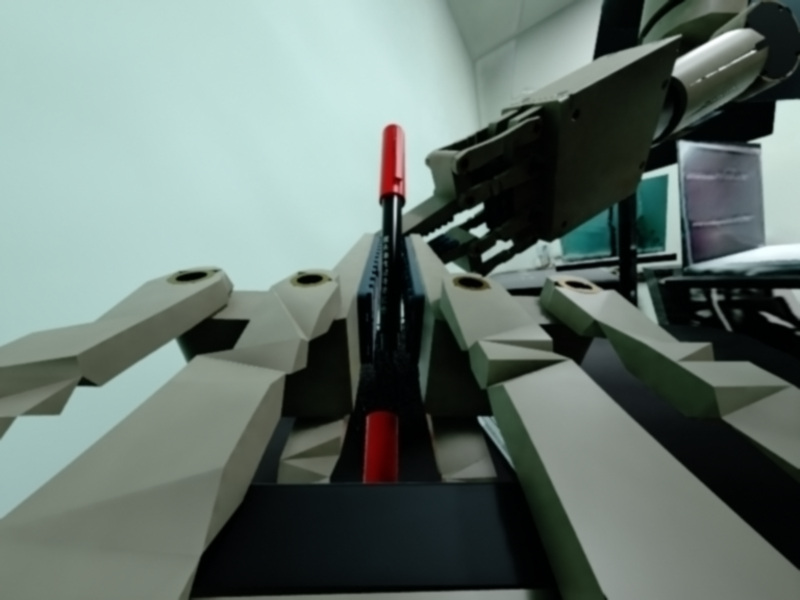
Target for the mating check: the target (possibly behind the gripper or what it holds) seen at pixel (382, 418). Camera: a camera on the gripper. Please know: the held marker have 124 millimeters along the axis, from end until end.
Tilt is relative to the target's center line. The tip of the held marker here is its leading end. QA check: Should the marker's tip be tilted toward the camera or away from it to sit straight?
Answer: The tip should be tilted 28° toward the camera.

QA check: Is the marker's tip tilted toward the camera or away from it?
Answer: The tip is tilted 28° away from the camera.

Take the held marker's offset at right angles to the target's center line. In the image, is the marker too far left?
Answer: No
